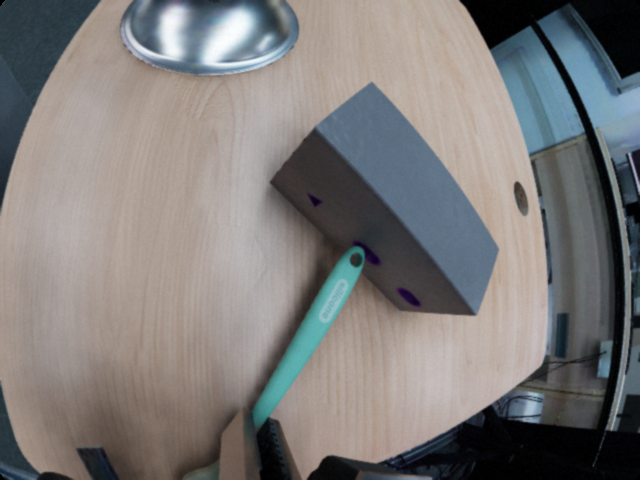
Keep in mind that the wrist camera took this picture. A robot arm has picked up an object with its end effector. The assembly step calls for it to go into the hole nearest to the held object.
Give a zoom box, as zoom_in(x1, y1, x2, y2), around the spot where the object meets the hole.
zoom_in(260, 230, 410, 380)
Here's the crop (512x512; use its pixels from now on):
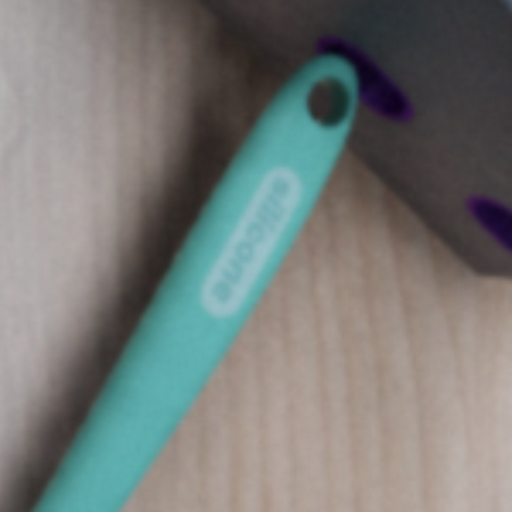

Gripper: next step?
Swing the object's back end 5 degrees to the left and 7 degrees nearer to the camera, pivoting on its leading end. Shift the object 4.6 mm to the right and 2.2 mm further from the camera. Then guide it straight in.
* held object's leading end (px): (343, 60)
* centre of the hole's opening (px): (364, 80)
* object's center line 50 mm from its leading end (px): (181, 341)
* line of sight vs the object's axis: 70 degrees
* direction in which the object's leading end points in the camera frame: [0.50, -0.81, 0.29]
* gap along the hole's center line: 0.4 mm
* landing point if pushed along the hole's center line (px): (344, 58)
